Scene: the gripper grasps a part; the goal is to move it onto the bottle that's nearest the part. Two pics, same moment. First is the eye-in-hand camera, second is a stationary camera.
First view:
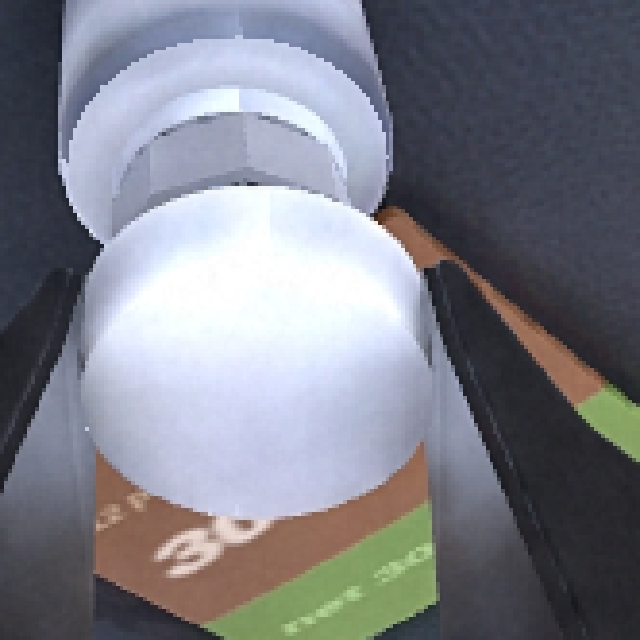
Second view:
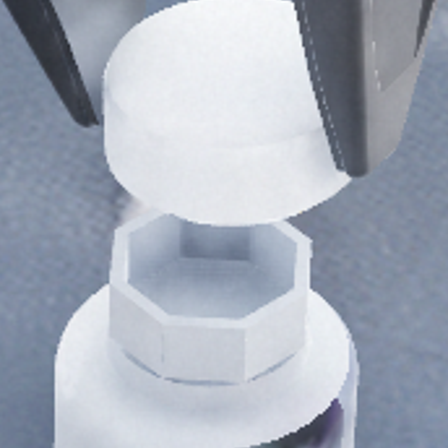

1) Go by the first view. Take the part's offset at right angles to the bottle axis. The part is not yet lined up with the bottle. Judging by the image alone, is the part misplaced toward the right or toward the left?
Toward the right
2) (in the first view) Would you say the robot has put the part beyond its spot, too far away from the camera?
No
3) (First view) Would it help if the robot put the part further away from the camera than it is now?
Yes
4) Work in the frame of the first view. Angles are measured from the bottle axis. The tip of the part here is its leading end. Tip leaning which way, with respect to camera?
Away from the camera.
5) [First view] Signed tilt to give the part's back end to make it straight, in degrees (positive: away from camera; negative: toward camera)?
+2°
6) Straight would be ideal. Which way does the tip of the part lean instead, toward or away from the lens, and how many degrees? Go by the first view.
Away from the lens, 2°
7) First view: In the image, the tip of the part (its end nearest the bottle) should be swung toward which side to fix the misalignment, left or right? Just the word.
left
